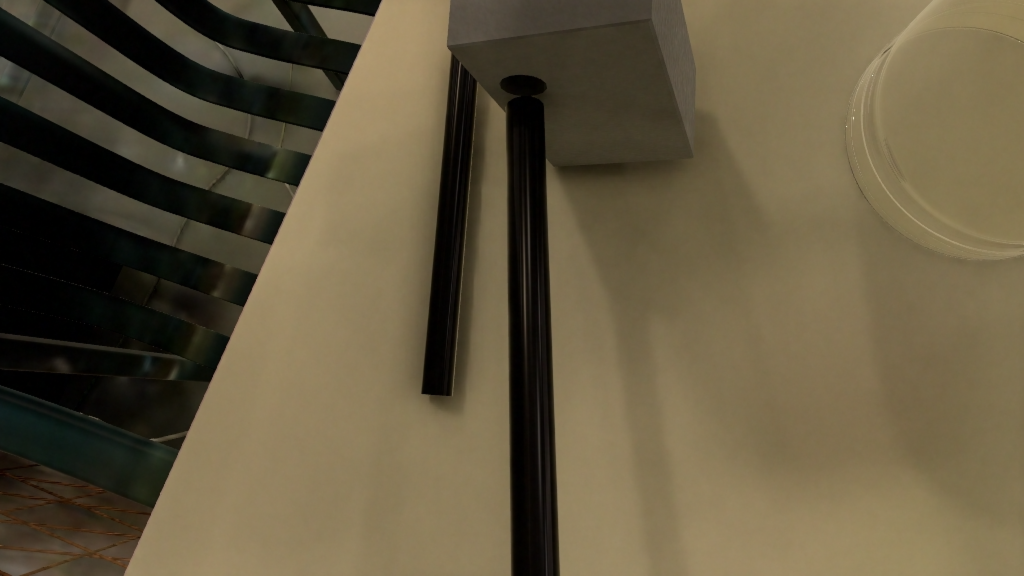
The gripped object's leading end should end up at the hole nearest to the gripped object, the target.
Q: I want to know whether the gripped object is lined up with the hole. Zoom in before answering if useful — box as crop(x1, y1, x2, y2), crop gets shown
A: crop(410, 20, 620, 230)
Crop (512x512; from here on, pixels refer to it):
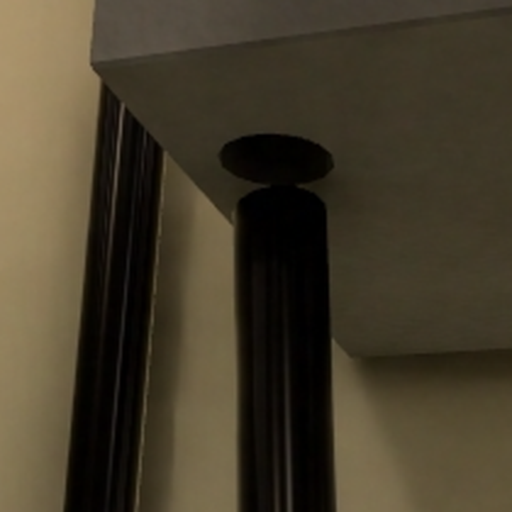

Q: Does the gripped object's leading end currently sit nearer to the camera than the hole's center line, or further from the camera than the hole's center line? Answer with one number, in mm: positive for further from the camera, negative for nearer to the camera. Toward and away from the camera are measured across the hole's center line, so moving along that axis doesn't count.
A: 6

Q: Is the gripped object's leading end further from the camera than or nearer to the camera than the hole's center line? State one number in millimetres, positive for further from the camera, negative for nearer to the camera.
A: 6

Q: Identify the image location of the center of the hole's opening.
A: (276, 160)

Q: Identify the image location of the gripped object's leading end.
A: (280, 213)

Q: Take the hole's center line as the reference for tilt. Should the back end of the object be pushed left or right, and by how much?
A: Left, 4°

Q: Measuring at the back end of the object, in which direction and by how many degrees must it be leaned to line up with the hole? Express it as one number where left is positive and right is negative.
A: +4°

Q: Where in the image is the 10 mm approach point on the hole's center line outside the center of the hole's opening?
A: (270, 240)

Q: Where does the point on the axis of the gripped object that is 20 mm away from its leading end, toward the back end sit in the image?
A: (283, 357)

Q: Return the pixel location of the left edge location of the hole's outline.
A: (217, 156)

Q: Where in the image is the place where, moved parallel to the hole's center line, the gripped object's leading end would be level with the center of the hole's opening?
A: (281, 184)

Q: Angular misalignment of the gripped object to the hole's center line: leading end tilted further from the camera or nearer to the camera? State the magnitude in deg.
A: 12 deg further

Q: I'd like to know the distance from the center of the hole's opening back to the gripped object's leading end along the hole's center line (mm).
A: 4

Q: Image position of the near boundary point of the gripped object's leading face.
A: (281, 184)
